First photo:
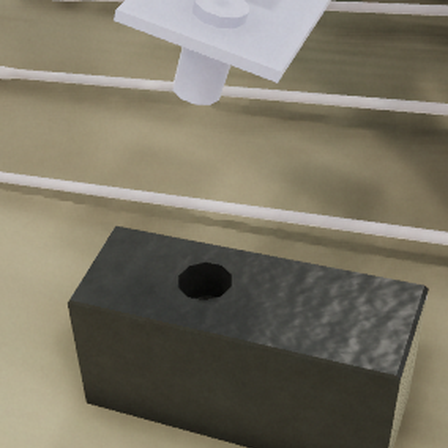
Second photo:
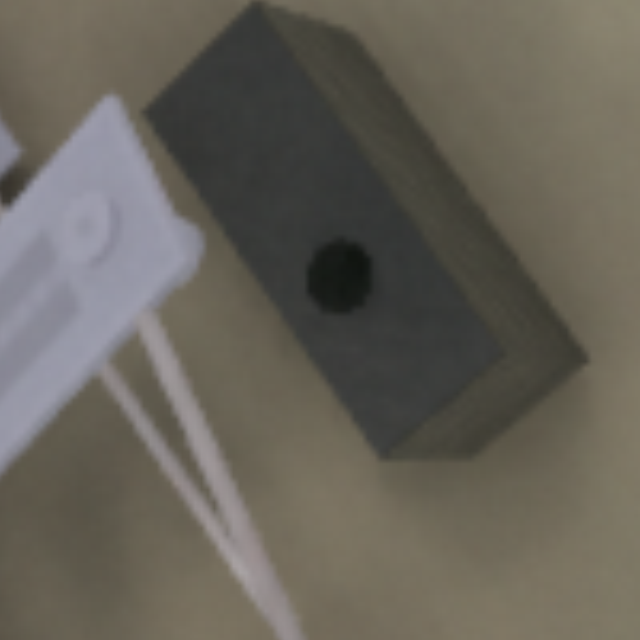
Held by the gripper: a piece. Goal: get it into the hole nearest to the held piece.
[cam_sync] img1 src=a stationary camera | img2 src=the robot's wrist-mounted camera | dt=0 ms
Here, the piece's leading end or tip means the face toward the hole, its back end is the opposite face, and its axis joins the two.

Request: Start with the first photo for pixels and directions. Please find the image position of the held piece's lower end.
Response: (196, 91)
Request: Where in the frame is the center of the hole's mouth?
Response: (204, 281)
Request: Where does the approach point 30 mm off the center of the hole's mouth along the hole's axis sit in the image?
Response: (196, 111)
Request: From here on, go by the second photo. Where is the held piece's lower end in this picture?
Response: (179, 252)
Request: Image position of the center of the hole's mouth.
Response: (340, 277)
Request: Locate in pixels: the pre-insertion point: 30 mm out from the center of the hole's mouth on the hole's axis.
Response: (196, 258)
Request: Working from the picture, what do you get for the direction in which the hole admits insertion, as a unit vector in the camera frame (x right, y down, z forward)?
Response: [0.47, -0.06, 0.88]
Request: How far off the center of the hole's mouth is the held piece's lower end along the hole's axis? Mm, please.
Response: 33.2 mm
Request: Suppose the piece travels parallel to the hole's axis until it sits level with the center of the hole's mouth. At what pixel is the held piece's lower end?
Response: (341, 274)
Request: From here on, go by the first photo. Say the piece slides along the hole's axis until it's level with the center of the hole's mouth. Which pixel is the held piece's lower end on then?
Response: (205, 282)
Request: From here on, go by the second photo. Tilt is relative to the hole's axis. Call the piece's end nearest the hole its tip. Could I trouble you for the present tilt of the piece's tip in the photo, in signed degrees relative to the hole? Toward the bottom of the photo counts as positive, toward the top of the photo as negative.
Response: +6°
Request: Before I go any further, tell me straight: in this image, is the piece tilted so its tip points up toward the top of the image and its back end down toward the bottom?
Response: No
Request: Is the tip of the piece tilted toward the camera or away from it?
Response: toward
